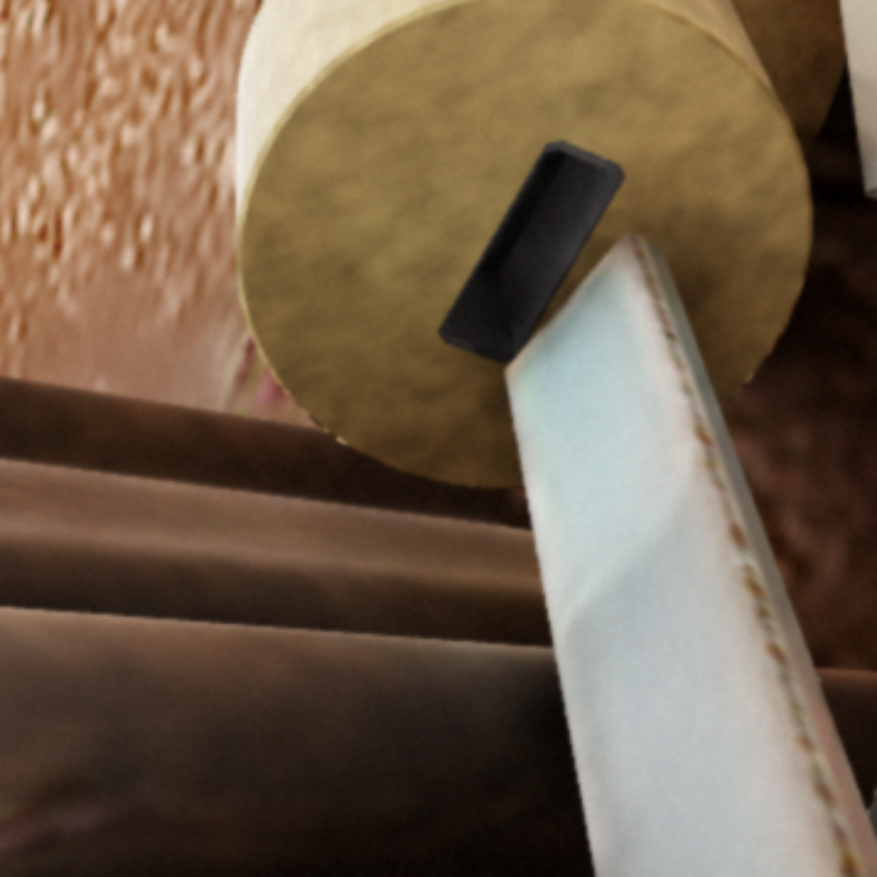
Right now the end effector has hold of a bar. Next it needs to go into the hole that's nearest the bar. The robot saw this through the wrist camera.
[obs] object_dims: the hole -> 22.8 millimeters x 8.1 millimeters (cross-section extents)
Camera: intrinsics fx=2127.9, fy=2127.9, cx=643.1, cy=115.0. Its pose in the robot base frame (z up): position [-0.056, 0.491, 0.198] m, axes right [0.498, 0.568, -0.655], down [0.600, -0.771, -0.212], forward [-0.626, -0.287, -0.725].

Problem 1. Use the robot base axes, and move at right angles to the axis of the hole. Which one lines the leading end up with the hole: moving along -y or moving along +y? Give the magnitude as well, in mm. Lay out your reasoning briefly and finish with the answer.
Move right ≈ -3.7 mm, along [0.31, 0.72, -0.63]
Move to the far side ≈ -5.6 mm, along [0.31, -0.70, -0.64]
y: -3.7 × 0.72 + -5.6 × -0.7 = 1.3 mm
So: 1.3 mm +y

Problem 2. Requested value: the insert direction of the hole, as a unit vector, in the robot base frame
[-0.90, 0.00, -0.44]

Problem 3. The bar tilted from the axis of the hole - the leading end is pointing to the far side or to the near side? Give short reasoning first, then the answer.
Leading end at [584, 316]
50 mm back along its center line: [663, 614]
If it were straight, that would be at [672, 660]
The difference has a component of 44.3 px to the near side
At about 10.04 px/mm, that's 44.3 / 10.04 = 4.4 mm
Its back end leans asin(4.4 / 50) = 5° that way, so its leading end points to the far side
So: far side

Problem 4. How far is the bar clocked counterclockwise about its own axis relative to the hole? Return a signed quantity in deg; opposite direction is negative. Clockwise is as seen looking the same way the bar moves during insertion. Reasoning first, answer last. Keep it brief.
Across its leading end, its midline runs from [520, 388] to [649, 242]
Matched to the hole, that would run from [537, 397] to [631, 232]
So it's rolled about 12° clockwise
So: -12

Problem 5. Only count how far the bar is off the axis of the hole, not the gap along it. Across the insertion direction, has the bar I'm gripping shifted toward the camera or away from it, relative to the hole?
It has shifted away from the camera.

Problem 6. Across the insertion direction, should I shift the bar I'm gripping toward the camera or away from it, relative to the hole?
I should shift it toward the camera.

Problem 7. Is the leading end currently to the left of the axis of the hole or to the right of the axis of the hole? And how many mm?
3.7 mm right

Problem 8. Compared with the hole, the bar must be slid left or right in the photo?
Left

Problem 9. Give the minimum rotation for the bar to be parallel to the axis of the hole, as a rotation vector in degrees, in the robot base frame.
[2, 4, -3]

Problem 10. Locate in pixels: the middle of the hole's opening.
[530, 254]

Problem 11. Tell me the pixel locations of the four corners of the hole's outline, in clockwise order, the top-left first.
[549, 145], [622, 176], [512, 358], [441, 331]

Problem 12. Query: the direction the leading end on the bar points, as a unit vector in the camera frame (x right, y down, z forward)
[-0.15, -0.37, 0.92]

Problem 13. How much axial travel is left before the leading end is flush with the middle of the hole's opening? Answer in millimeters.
4.3 mm

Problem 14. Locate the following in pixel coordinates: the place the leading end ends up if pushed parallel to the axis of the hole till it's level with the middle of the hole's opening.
[578, 292]
